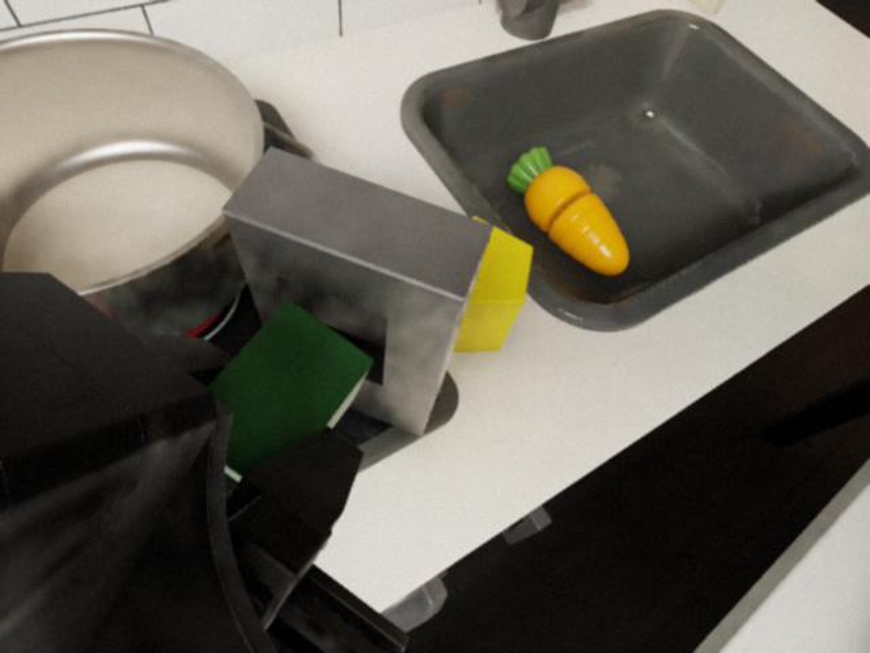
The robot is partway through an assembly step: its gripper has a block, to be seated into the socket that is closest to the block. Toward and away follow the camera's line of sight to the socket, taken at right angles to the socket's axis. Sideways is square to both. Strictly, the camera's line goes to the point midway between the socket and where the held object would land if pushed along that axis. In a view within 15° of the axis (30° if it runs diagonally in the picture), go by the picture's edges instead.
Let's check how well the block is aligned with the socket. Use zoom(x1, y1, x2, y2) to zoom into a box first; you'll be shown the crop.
zoom(50, 200, 450, 600)
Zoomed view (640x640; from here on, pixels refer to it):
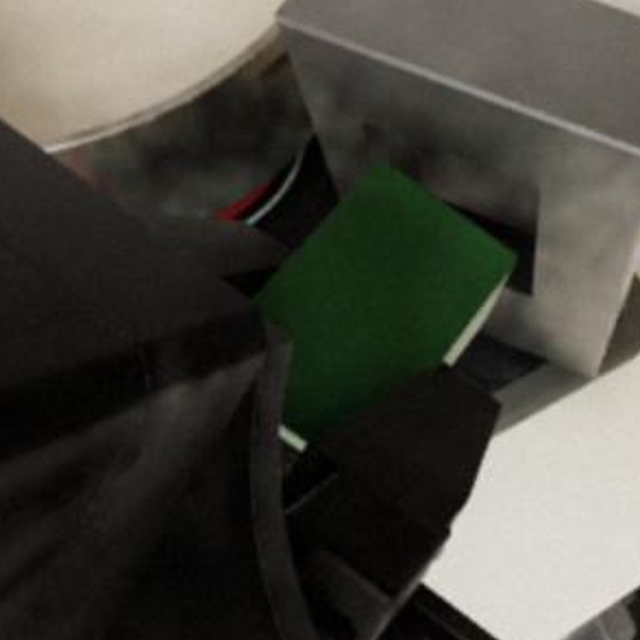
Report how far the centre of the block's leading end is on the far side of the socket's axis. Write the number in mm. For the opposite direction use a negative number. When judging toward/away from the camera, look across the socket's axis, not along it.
0.4
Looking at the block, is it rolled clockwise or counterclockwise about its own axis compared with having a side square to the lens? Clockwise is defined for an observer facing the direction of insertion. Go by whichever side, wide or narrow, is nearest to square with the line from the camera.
counterclockwise
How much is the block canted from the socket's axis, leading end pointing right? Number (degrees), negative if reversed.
11
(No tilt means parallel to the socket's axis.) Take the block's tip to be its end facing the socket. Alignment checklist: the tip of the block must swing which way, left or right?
left
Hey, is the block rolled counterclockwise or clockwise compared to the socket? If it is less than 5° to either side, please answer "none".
clockwise
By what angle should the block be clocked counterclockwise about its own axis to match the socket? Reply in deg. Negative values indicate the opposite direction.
11
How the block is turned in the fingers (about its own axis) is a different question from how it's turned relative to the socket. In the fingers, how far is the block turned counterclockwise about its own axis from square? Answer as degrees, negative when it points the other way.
-7
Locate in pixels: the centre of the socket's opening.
[457, 220]
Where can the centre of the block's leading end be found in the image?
[441, 246]
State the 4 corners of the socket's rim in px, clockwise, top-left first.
[361, 121], [540, 188], [532, 297], [394, 244]
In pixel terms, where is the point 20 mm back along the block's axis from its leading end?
[364, 340]
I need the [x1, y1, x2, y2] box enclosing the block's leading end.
[379, 155, 520, 316]
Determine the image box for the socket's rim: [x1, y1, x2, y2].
[361, 121, 540, 297]
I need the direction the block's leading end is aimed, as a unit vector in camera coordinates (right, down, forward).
[0.52, -0.73, 0.45]
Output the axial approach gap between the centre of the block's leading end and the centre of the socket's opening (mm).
5.5
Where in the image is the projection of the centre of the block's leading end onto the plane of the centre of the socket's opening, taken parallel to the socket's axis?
[455, 220]
